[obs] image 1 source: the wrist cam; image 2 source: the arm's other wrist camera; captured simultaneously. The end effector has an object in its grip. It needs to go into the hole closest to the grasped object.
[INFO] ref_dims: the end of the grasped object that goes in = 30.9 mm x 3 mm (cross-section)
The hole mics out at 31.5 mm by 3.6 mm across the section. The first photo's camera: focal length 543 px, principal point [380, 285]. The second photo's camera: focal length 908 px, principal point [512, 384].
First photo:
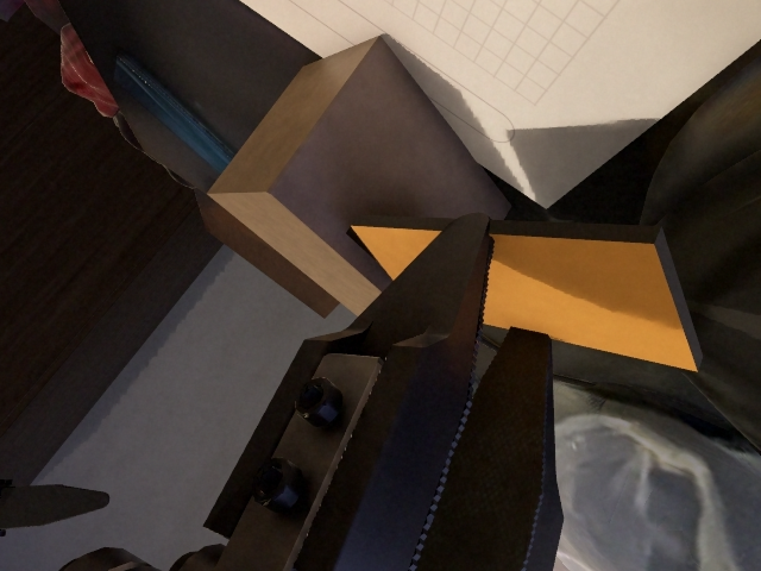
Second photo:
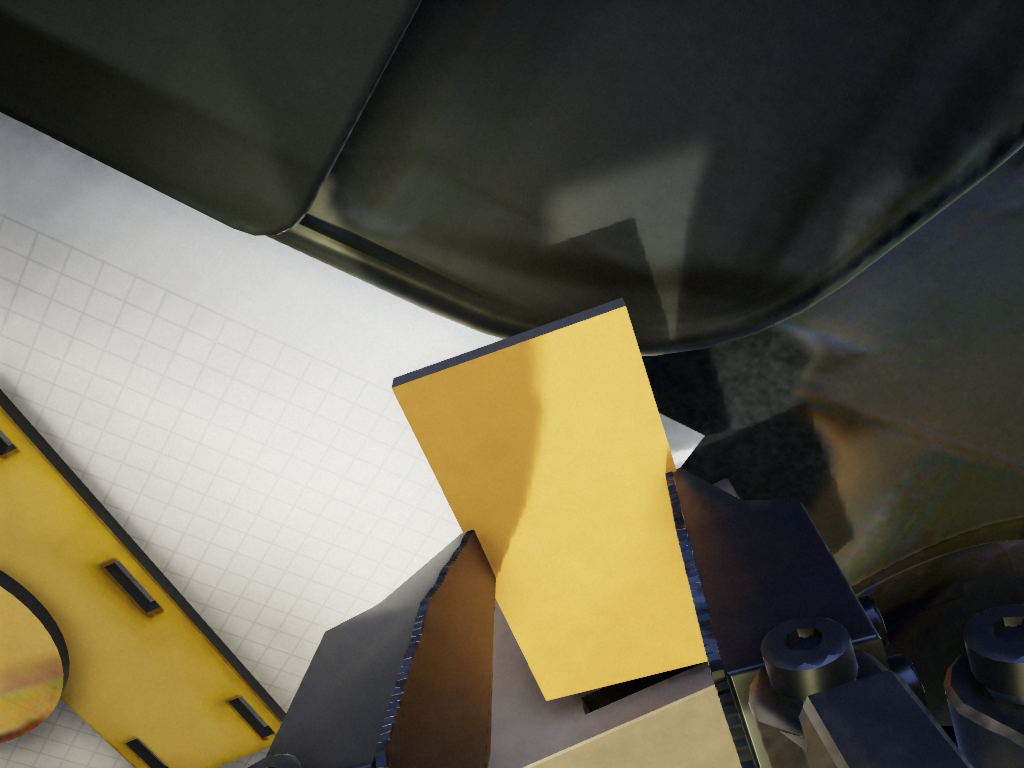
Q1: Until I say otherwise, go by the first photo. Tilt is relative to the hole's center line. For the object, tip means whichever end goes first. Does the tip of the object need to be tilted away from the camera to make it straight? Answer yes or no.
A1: yes

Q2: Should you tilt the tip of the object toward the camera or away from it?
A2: away

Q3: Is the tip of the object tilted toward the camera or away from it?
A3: toward

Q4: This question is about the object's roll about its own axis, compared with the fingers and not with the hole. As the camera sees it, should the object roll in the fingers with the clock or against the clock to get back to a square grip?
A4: with the clock

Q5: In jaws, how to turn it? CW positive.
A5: +2.1°

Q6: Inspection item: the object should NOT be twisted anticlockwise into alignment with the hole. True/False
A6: False

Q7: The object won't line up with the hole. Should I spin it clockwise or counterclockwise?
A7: Spin it 3.8° counterclockwise.

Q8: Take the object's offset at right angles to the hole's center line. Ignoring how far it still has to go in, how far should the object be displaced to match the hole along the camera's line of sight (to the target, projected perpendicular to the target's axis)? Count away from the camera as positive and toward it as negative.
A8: +5.1 mm
